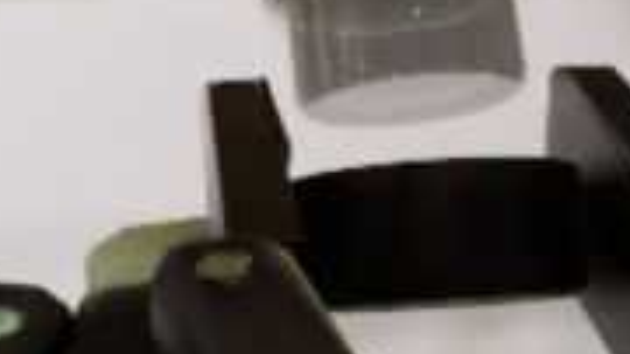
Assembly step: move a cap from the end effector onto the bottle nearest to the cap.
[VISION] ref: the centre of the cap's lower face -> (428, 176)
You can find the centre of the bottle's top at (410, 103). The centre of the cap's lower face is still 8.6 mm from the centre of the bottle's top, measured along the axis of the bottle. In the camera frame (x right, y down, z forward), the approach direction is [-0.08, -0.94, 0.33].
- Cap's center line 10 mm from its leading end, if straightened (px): (440, 275)
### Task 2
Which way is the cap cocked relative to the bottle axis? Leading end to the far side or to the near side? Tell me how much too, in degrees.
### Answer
4 deg to the near side
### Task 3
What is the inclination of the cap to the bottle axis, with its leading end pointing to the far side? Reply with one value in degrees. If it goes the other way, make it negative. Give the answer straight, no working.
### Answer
-4
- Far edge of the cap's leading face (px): (430, 191)
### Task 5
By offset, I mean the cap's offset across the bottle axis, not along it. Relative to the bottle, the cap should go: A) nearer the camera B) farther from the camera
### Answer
B
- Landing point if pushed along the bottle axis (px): (418, 94)
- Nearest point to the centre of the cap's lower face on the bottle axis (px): (420, 183)
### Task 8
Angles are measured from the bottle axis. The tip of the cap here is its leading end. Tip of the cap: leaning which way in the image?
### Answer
Right
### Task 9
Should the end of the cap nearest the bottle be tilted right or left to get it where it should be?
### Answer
left
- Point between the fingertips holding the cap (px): (408, 154)
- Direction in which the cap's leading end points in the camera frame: [-0.06, -0.96, 0.26]
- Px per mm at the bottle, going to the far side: 2.2
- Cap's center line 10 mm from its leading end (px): (437, 276)
